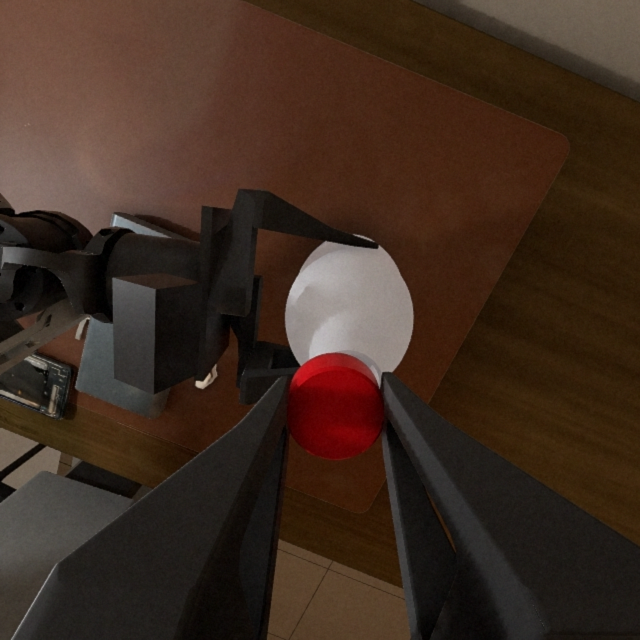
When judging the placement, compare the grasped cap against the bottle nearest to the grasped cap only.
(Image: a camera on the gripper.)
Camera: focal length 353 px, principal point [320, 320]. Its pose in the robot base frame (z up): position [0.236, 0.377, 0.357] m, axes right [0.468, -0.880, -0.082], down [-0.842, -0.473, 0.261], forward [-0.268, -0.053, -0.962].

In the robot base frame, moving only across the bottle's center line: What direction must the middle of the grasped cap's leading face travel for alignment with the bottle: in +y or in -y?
-y
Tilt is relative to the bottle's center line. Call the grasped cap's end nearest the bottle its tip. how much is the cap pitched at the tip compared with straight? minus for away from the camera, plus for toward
-5°
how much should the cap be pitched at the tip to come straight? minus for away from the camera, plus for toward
+5°
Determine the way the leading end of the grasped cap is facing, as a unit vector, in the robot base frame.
[-0.11, 0.02, -0.99]
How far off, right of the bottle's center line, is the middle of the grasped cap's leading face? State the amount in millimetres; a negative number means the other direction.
-4.3
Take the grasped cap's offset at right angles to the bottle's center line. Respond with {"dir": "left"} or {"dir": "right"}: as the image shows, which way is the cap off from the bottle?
{"dir": "left"}
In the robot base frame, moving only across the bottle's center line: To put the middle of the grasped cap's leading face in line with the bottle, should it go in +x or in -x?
+x
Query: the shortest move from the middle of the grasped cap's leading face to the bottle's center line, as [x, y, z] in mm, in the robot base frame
[5.4, -2.2, 0.0]
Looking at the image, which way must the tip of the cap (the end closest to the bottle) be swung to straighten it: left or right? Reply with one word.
right
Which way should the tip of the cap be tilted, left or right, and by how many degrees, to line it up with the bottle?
Right, 4 degrees
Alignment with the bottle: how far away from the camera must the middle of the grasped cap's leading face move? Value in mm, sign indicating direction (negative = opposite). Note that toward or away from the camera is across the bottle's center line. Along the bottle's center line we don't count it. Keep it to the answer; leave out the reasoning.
-3.9
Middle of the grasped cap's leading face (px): [334, 395]
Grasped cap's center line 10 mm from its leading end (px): [335, 408]
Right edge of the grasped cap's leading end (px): [379, 397]
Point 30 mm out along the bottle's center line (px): [346, 432]
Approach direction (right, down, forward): [0.08, -0.26, 0.96]
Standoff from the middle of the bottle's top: 2.2 mm
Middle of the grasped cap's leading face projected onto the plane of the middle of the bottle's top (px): [334, 392]
